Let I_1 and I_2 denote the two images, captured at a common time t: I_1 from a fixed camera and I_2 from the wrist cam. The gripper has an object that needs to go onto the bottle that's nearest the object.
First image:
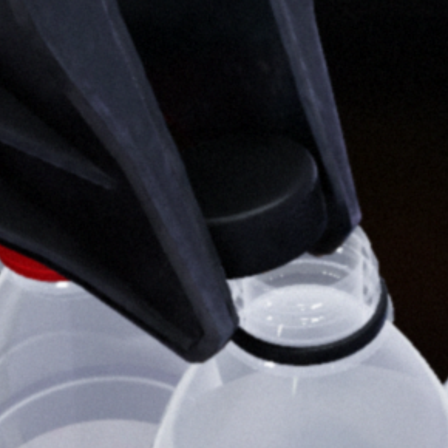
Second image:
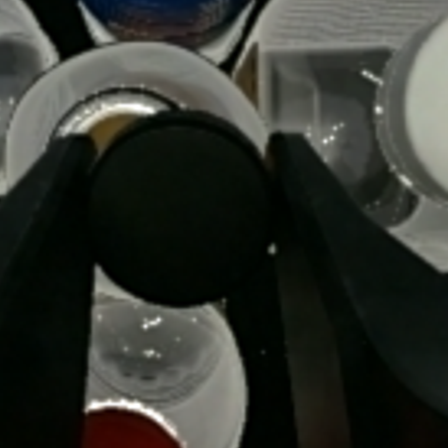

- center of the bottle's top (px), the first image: (300, 249)
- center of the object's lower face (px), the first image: (241, 231)
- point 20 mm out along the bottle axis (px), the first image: (297, 160)
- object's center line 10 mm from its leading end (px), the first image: (230, 182)
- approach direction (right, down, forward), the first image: [0.07, 0.78, 0.62]
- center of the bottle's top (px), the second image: (121, 170)
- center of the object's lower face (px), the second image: (180, 200)
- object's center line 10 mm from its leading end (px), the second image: (178, 215)
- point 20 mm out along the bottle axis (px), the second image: (110, 171)
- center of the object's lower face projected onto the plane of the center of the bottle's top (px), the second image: (181, 198)
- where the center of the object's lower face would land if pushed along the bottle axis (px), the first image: (244, 270)
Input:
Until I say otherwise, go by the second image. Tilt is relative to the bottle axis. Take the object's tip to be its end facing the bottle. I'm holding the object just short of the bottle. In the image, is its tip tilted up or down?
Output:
Up
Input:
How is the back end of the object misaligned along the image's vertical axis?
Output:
Tilted down
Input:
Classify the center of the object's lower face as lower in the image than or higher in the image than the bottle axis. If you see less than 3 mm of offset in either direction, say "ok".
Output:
lower
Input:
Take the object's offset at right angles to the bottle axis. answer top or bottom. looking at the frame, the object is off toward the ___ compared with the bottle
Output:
bottom
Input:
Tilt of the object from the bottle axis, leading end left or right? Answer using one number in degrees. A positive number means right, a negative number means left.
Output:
1.0
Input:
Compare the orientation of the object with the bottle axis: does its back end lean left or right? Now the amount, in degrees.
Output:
left, 1.0°
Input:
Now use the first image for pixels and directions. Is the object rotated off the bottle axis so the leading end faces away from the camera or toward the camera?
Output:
toward
